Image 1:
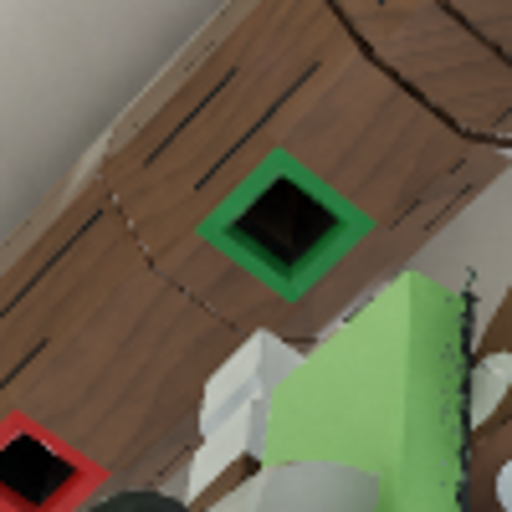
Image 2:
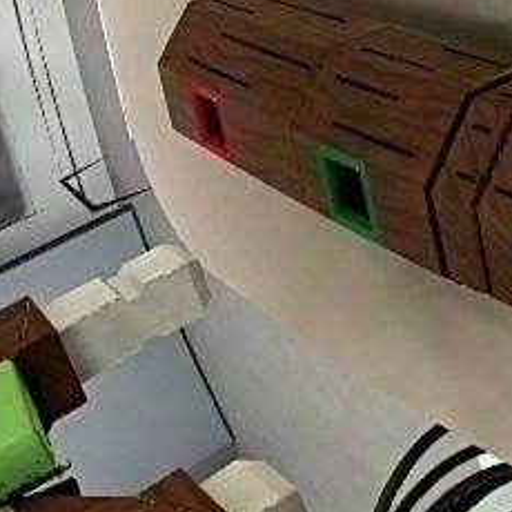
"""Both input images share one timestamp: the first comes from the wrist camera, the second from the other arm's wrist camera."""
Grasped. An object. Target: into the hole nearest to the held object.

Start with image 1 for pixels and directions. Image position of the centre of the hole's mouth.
(285, 227)
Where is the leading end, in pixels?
(269, 365)
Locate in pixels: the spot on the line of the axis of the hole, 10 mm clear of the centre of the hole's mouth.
(281, 259)
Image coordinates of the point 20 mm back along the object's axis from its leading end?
(258, 455)
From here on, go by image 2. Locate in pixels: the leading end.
(196, 271)
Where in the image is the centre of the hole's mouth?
(346, 193)
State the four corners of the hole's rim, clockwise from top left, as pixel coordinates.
(323, 156), (358, 172), (371, 230), (336, 211)
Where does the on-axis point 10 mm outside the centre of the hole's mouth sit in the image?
(311, 211)
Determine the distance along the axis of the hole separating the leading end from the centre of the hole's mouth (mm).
41.1 mm
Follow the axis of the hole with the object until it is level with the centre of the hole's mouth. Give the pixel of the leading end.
(350, 190)
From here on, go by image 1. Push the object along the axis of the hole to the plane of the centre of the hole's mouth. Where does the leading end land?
(287, 216)
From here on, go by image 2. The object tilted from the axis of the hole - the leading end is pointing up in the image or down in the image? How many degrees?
0.0°
